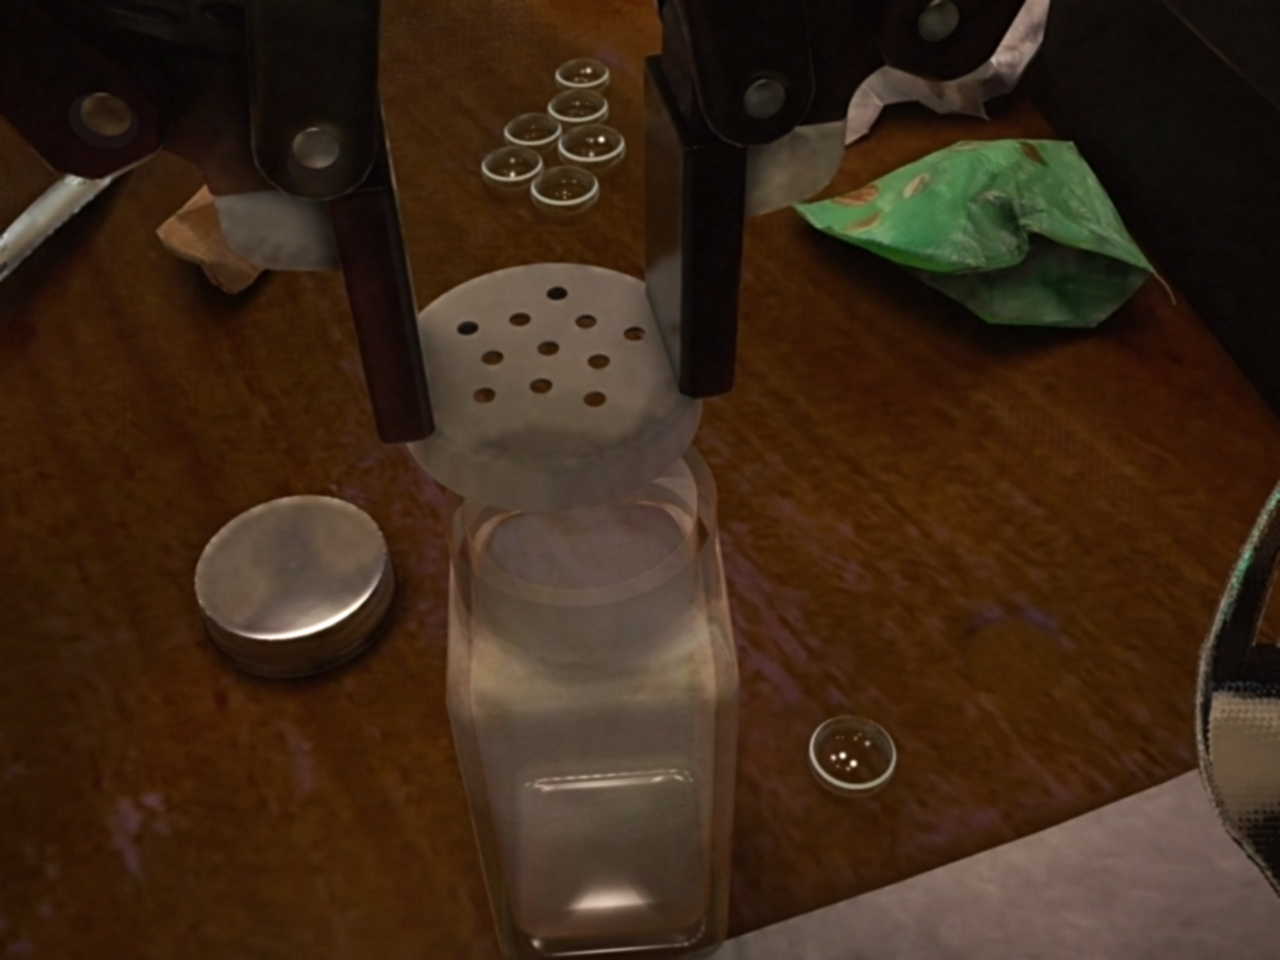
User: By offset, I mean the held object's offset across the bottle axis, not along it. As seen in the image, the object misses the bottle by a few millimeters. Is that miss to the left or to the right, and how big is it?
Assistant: To the left, 2.7 mm
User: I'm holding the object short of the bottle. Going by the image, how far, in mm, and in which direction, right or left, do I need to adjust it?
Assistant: 2.7 mm, right
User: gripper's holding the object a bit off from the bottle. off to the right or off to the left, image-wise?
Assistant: to the left
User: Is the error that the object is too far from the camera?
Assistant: Yes
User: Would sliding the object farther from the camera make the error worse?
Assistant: Yes
